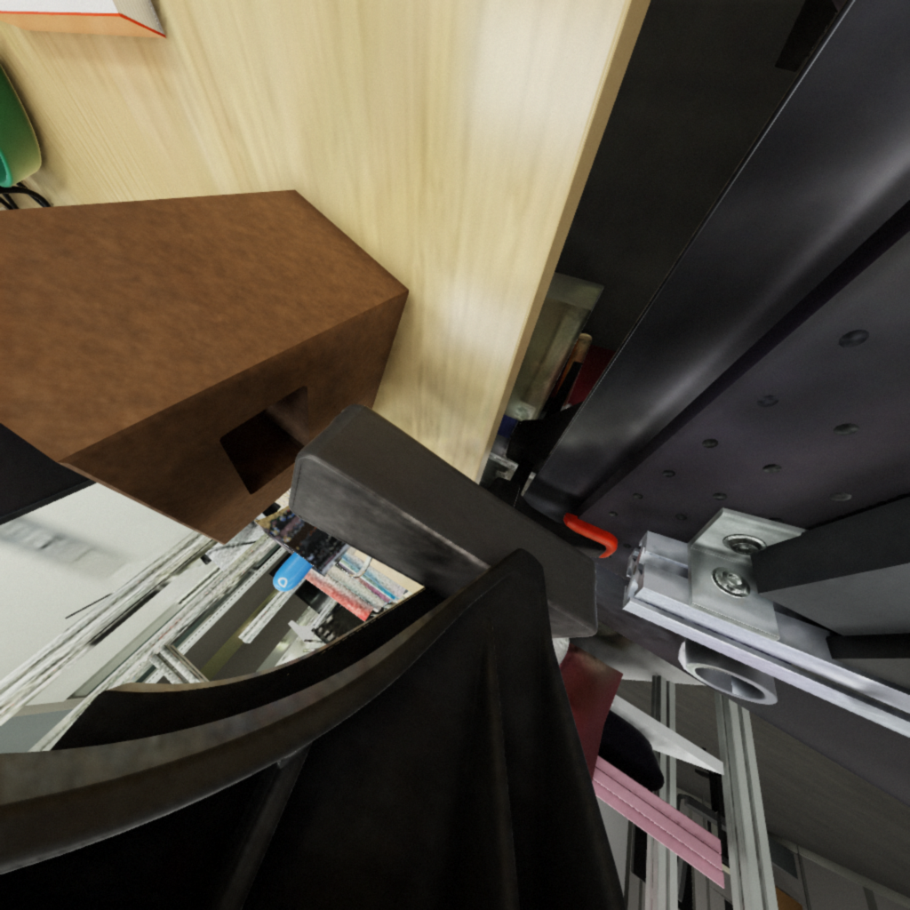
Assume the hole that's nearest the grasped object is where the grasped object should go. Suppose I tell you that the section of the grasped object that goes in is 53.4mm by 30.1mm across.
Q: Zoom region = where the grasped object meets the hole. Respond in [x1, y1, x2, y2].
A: [130, 320, 640, 830]
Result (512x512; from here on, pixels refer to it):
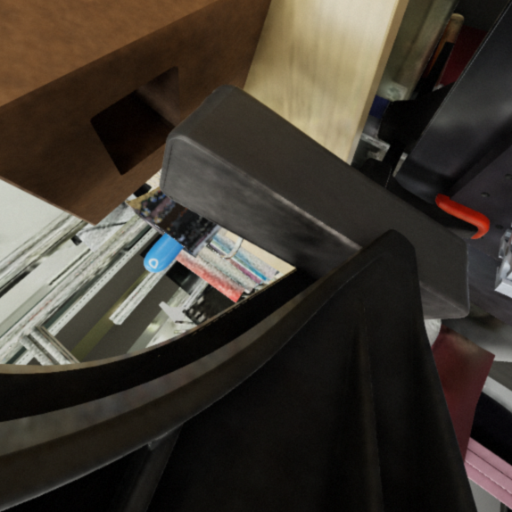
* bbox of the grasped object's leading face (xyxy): [155, 83, 217, 182]
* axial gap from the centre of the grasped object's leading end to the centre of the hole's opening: 14.5 mm

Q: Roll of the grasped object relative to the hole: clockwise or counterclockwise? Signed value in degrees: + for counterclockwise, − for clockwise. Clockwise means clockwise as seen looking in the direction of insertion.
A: -9

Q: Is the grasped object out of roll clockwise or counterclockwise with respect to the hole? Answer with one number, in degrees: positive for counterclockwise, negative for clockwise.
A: -9
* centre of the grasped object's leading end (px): (186, 136)
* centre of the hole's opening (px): (147, 127)
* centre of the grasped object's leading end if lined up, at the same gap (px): (176, 150)

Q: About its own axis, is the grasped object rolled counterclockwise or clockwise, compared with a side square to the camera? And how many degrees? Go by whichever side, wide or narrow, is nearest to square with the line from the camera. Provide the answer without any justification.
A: clockwise, 29 degrees
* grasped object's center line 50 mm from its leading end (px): (292, 202)

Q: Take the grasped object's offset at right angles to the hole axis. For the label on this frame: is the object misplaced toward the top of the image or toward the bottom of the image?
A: Top

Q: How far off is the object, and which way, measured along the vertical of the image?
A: 6.2 mm toward the top

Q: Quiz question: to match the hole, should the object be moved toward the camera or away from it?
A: Away from it

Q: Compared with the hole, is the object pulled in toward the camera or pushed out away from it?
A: Pulled in
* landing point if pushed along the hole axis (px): (155, 113)

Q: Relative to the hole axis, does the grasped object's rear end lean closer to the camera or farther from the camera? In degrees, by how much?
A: farther, 3 degrees

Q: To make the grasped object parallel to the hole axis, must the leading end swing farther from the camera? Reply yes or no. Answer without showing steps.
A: yes
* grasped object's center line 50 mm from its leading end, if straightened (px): (285, 214)
